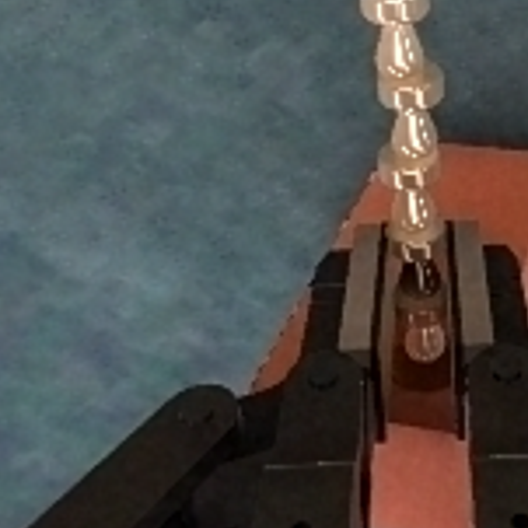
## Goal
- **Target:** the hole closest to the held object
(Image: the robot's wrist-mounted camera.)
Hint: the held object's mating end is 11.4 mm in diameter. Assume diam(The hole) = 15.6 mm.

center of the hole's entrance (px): (428, 362)
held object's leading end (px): (425, 351)
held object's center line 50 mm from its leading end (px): (409, 149)
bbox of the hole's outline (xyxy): [390, 335, 465, 391]
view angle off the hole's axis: 46 degrees

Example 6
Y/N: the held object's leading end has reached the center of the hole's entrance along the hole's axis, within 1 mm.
yes
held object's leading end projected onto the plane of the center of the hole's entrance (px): (425, 352)

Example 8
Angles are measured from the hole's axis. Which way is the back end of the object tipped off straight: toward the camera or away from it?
The back end is tipped toward the camera.

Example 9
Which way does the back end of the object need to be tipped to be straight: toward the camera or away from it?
The back end needs to be tipped away from the camera.

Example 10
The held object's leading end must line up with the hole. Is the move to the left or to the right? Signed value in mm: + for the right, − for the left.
+0.3

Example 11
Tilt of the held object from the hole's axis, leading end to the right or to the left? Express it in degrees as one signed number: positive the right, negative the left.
0

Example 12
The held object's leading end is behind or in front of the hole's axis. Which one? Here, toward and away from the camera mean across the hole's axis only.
behind

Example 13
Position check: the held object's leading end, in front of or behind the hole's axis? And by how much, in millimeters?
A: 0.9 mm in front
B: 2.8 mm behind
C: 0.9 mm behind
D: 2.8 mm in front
B
